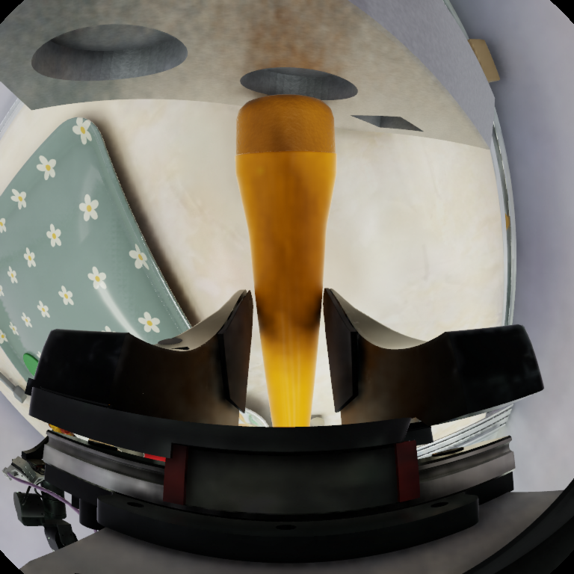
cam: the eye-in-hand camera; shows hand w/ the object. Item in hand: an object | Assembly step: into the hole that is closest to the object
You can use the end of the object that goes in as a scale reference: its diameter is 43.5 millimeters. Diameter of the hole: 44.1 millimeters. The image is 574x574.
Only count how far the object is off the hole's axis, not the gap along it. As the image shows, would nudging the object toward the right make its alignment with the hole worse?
No

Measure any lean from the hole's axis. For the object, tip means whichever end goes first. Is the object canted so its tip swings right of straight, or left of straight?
Left

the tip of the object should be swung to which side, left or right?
right

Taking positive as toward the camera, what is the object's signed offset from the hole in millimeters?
-19.6 mm
